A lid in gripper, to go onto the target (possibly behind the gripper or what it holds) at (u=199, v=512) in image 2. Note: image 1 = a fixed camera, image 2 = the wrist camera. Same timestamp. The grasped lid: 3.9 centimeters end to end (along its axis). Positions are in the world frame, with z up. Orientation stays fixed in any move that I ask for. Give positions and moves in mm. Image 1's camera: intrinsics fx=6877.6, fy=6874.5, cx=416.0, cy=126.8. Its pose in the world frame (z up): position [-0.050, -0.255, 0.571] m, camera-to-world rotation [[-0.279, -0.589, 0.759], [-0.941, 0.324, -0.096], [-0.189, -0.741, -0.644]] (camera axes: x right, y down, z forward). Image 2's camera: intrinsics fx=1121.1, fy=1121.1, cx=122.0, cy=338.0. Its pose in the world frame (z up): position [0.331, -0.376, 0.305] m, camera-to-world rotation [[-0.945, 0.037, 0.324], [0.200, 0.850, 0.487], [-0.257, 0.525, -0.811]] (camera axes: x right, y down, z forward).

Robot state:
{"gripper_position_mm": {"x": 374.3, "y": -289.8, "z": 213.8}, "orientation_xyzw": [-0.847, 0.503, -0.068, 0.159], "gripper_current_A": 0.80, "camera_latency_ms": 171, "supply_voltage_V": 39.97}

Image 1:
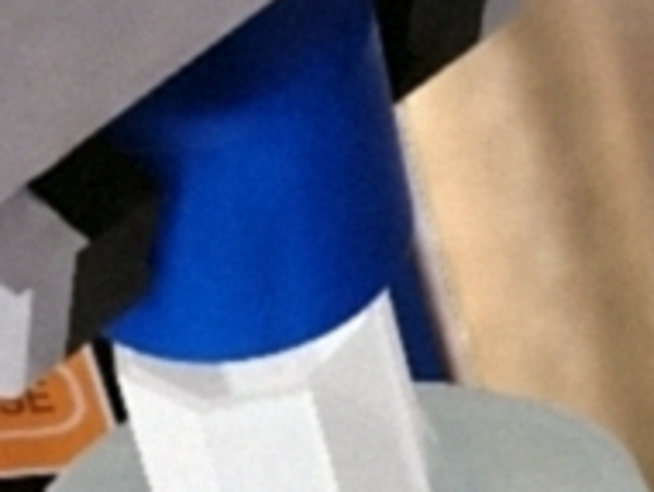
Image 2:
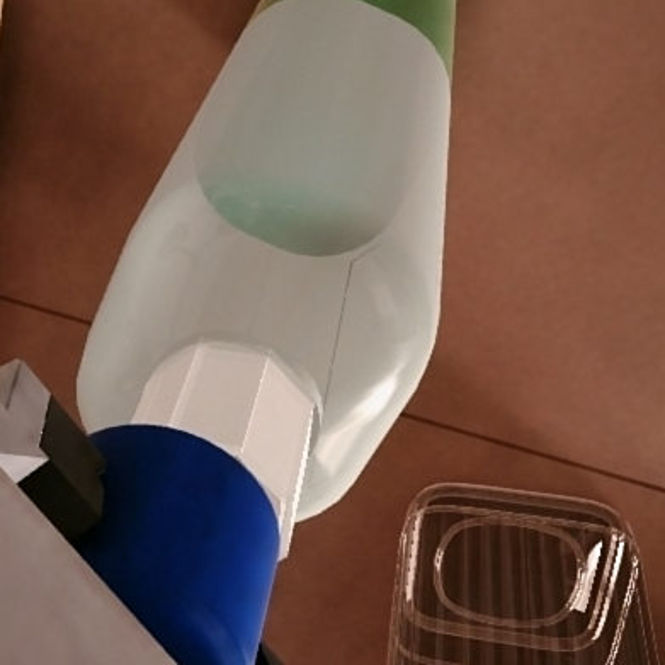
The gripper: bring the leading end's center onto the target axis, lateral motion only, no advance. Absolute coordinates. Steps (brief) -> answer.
Now at {"x": 374.3, "y": -289.8, "z": 213.8}
Move by {"x": -3.9, "y": 1.1, "z": 0.0}
x: 374.3 - 3.9 = 370.4
y: -289.8 + 1.1 = -288.7
z: 213.8 + 0.0 = 213.8
Answer: {"x": 370.4, "y": -288.7, "z": 213.8}

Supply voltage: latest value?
39.97 V

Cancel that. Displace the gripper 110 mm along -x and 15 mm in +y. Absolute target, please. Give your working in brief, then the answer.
Now at {"x": 374.3, "y": -289.8, "z": 213.8}
Move by {"x": -110.0, "y": 15.0, "z": 0.0}
x: 374.3 - 110.0 = 264.3
y: -289.8 + 15.0 = -274.8
z: 213.8 + 0.0 = 213.8
Answer: {"x": 264.3, "y": -274.8, "z": 213.8}
